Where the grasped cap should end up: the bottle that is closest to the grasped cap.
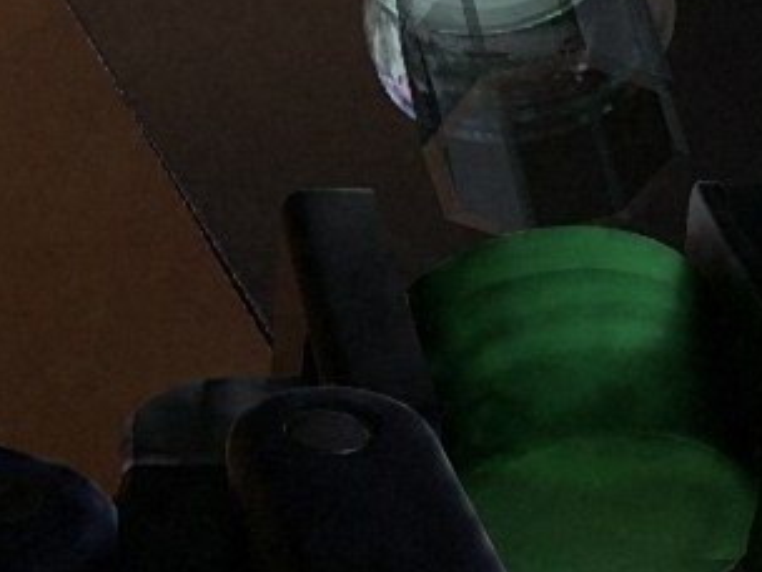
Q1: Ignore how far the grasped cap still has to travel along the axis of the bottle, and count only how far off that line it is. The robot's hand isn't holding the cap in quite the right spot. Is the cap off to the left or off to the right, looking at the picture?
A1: It's off to the left.
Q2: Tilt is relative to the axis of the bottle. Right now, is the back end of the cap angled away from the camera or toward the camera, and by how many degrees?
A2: Away from the camera, 3 degrees
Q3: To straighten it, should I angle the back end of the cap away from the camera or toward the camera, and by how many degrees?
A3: Toward the camera, 3 degrees
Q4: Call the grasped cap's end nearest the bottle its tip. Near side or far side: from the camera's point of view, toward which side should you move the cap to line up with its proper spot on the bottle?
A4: Near side
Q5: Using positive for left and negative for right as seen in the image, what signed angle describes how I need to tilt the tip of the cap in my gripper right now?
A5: 3°
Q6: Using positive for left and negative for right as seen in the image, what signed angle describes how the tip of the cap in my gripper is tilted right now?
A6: -3°
